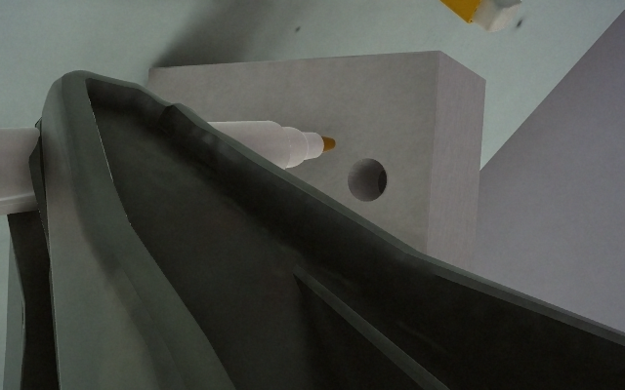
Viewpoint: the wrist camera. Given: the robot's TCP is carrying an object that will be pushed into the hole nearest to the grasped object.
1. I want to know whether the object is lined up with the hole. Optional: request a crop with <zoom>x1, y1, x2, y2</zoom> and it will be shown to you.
<zoom>250, 50, 470, 270</zoom>
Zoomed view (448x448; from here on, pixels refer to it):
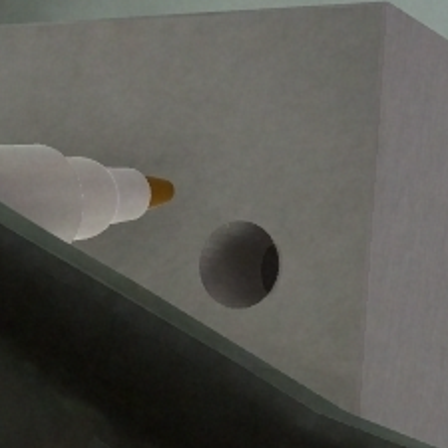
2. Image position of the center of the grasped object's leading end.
x=166, y=190
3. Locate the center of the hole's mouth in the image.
x=238, y=264
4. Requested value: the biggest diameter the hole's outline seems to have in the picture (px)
89
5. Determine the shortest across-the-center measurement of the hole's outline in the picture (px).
79
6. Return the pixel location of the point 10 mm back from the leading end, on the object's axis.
x=97, y=196
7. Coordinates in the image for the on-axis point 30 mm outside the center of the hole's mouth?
x=73, y=247
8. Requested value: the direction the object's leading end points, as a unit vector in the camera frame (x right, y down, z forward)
[0.60, -0.11, 0.79]
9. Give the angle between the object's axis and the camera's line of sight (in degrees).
35
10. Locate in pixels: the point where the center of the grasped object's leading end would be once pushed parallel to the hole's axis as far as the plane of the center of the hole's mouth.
x=248, y=206
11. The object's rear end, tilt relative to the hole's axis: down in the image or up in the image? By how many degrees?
9° down
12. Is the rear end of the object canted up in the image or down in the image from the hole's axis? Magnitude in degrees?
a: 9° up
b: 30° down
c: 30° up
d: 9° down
d
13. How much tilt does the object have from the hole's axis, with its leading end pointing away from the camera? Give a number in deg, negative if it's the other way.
-5
